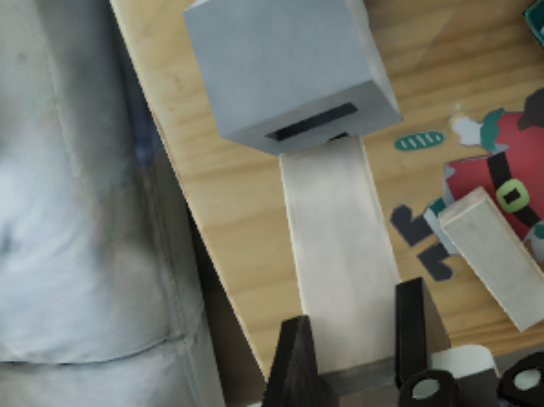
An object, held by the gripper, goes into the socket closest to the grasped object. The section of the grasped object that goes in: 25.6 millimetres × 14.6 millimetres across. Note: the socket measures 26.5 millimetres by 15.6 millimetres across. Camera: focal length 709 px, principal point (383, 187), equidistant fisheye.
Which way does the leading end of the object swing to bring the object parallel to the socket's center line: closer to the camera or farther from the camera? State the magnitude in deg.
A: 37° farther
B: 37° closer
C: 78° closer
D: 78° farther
B
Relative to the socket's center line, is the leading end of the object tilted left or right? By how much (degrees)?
5° right
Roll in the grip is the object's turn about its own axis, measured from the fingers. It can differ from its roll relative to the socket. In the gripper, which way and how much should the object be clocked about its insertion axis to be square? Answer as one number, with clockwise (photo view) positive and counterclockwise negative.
-11°
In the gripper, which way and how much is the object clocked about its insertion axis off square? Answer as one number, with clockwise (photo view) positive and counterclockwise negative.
11°
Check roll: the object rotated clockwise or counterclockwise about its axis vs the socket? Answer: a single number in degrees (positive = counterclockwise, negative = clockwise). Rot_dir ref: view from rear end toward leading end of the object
-10
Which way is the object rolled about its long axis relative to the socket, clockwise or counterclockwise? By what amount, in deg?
10° clockwise
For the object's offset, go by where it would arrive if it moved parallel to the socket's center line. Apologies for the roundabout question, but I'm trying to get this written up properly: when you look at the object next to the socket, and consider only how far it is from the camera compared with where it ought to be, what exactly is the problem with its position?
It's too far from the camera
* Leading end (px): (324, 158)
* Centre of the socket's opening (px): (312, 122)
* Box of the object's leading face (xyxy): [277, 131, 368, 184]
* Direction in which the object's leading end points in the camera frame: [-0.20, -0.72, 0.67]
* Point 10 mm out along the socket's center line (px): (323, 154)
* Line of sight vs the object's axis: 45°
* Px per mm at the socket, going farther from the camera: 0.7
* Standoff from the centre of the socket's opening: 9.3 mm
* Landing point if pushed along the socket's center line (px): (314, 131)
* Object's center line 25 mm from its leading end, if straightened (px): (351, 235)
